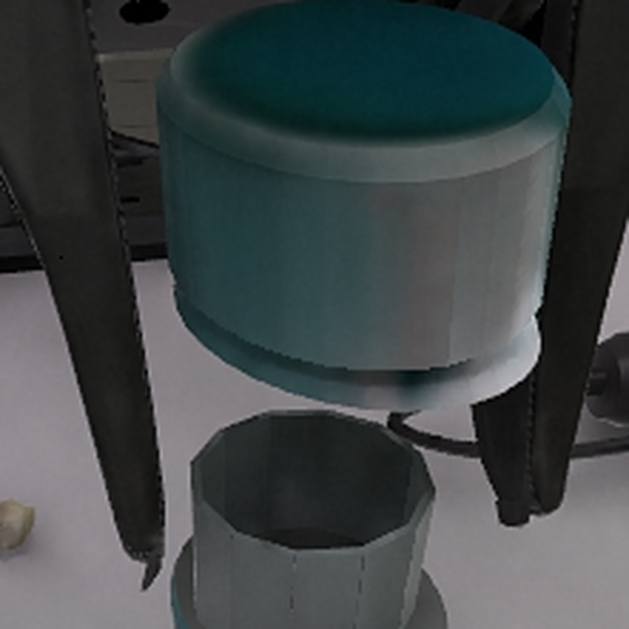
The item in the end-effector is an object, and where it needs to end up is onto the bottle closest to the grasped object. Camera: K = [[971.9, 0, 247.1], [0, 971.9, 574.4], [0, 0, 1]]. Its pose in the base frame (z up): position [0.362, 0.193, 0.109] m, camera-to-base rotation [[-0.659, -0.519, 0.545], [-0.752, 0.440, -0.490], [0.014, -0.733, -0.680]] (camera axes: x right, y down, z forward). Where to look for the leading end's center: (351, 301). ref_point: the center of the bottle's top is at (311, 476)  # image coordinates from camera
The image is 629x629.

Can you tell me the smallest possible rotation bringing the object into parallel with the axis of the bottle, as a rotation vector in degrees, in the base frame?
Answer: [0, 0, 0]
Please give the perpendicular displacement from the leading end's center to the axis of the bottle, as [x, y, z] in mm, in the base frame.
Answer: [3.0, 1.2, 0.0]
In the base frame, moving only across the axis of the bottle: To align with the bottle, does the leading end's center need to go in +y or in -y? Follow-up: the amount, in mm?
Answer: +y, 1.2 mm
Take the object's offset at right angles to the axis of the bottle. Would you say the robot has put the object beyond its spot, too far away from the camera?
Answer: No
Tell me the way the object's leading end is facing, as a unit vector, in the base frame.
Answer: [0.01, -0.01, -1.00]
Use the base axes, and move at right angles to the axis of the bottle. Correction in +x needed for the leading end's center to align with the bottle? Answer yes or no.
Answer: Yes
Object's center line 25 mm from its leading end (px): (376, 45)
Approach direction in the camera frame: [-0.01, 0.73, 0.68]
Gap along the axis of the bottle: 24.6 mm
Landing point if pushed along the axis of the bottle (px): (334, 483)
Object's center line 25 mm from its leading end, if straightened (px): (376, 44)
